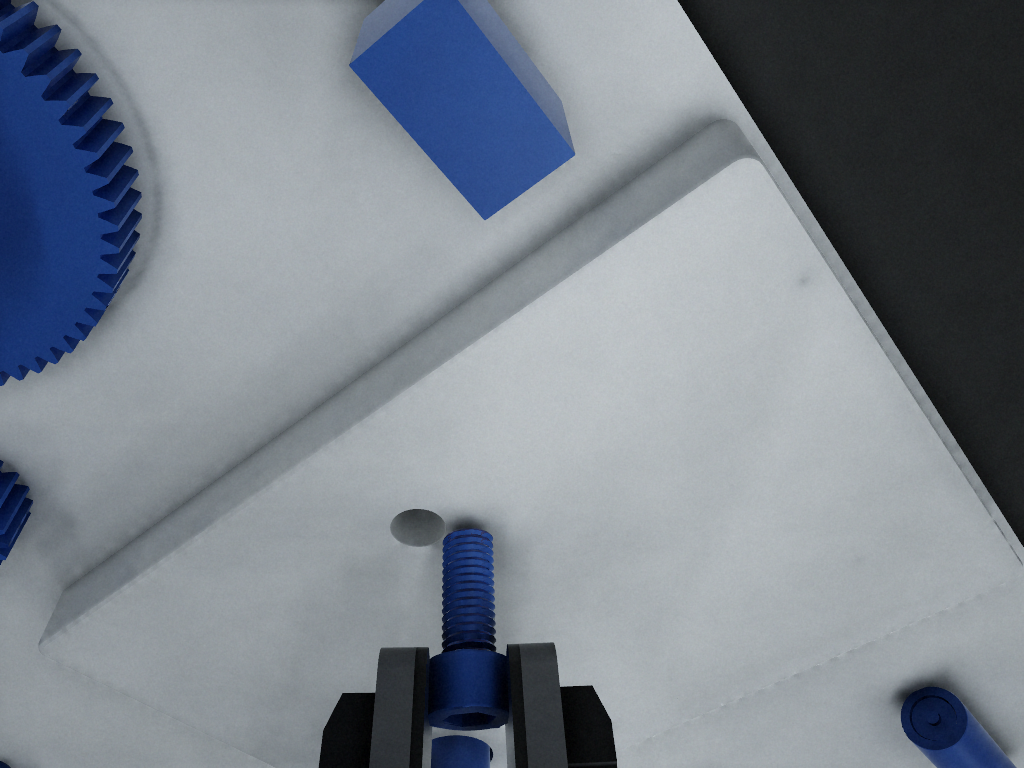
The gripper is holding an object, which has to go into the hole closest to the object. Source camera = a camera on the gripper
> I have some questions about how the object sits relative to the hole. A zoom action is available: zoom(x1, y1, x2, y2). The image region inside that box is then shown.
zoom(290, 410, 580, 700)
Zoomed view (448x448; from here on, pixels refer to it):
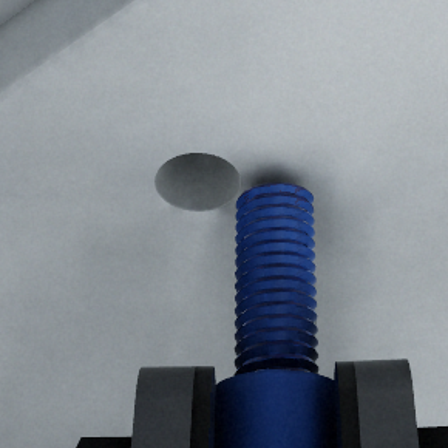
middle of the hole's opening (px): (197, 183)
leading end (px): (274, 197)
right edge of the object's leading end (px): (314, 198)
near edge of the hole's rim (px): (197, 154)
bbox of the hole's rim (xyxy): [155, 154, 239, 211]
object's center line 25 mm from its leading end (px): (273, 438)
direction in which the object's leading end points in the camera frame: [-0.03, -0.80, 0.59]
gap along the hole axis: 2.3 mm
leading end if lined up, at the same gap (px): (196, 200)
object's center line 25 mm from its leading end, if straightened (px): (276, 405)
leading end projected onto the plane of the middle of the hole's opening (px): (274, 181)

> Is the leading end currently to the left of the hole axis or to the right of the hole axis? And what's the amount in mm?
right, 8.2 mm

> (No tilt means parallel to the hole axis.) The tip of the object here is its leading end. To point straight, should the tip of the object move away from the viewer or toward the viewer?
away

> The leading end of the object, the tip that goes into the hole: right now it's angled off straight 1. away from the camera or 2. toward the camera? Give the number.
2
